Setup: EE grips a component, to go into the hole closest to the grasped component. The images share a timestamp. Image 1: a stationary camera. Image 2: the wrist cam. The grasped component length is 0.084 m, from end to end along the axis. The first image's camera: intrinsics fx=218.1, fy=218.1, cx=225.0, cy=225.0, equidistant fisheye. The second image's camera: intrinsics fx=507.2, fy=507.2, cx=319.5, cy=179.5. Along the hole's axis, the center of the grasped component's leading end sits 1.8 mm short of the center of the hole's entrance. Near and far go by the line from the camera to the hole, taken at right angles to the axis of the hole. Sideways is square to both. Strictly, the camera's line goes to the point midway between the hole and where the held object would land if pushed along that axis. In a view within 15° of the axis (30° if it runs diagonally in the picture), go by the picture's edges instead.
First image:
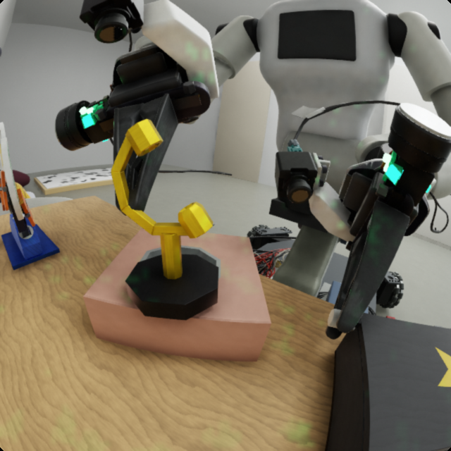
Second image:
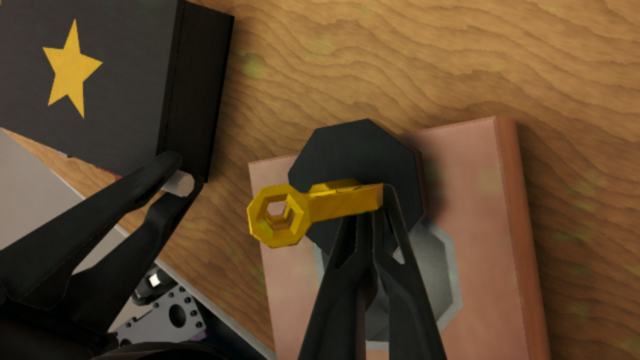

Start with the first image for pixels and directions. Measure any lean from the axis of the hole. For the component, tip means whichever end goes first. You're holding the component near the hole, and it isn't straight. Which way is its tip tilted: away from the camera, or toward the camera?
toward
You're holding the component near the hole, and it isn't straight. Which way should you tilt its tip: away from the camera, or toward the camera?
away
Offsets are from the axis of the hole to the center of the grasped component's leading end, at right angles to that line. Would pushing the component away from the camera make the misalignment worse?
No
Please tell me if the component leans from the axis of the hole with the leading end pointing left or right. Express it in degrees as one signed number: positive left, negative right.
-4.6
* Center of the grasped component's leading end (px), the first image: [174, 289]
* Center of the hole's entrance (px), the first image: [180, 263]
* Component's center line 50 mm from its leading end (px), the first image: [168, 196]
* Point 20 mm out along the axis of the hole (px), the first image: [181, 235]
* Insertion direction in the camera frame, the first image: [-0.12, 0.93, 0.34]
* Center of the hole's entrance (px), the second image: [382, 275]
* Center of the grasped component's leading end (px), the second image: [361, 189]
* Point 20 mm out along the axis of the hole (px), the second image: [357, 289]
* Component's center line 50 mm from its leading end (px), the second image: [292, 206]
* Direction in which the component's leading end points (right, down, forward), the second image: [0.43, -0.07, 0.90]
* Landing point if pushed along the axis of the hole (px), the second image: [364, 189]
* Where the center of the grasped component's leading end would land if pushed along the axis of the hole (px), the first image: [174, 292]
